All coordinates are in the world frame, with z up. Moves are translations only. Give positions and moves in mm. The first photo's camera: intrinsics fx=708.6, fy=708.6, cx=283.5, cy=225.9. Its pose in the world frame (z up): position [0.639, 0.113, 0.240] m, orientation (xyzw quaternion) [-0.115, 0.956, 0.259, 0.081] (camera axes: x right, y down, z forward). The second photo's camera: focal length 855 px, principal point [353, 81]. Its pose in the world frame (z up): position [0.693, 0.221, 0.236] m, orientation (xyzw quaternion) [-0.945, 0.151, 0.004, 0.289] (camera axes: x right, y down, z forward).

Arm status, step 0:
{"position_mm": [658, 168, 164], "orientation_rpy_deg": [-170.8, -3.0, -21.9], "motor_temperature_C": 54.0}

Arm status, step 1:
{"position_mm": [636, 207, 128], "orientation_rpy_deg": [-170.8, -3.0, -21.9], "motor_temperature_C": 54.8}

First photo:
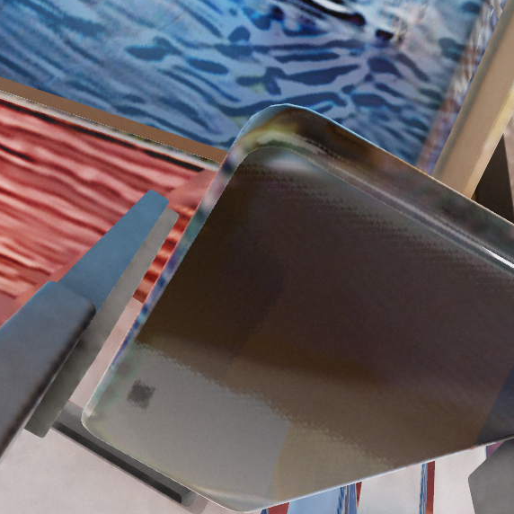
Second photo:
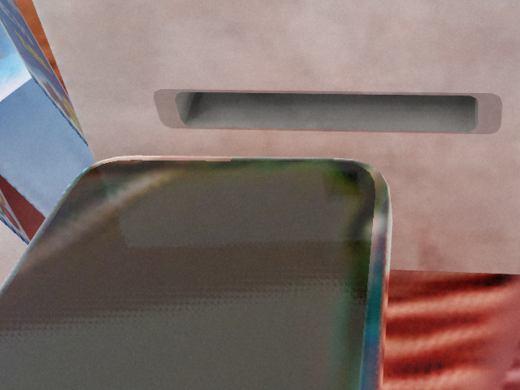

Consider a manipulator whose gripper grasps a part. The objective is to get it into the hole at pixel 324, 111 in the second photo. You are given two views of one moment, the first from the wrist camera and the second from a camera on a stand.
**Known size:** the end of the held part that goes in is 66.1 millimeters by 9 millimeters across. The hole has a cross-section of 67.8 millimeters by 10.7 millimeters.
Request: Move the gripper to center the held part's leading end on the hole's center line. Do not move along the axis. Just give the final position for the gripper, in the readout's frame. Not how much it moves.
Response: [649, 201, 124]

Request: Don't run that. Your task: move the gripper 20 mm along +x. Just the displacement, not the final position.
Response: [20, 0, 0]
